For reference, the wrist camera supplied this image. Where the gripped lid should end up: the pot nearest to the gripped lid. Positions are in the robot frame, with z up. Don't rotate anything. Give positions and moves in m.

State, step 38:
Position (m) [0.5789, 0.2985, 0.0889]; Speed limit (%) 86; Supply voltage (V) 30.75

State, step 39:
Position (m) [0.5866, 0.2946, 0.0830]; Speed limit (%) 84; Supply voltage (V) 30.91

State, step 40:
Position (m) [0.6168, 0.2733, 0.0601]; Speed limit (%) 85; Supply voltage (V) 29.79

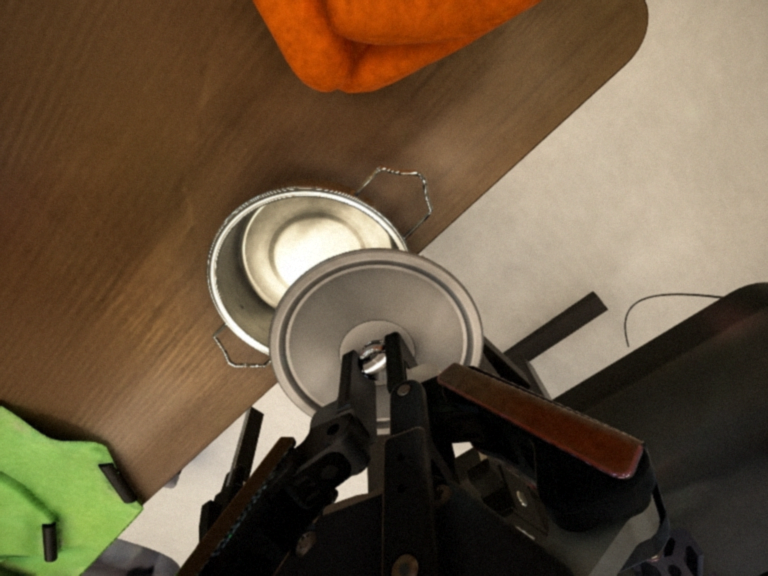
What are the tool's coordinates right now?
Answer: [0.6168, 0.2733, 0.0601]
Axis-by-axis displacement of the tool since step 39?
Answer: [0.0302, -0.0213, -0.0229]
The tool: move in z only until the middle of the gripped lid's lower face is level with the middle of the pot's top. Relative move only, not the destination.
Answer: [0.0000, 0.0000, -0.0218]
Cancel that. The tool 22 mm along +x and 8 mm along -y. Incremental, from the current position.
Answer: [0.0220, -0.0080, 0.0000]
